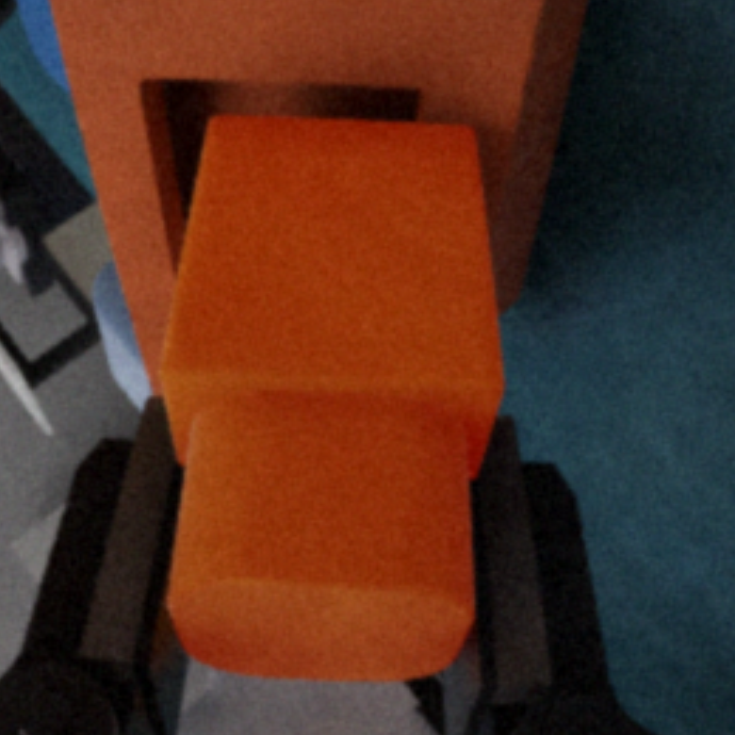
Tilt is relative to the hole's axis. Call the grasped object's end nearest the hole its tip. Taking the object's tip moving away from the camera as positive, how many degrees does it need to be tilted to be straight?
-4.5°

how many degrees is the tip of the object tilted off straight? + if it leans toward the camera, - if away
-4.5°

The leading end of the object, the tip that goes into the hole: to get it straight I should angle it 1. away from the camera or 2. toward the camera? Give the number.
2

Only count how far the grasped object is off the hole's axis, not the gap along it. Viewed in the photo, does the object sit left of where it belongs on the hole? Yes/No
No

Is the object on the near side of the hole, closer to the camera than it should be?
No
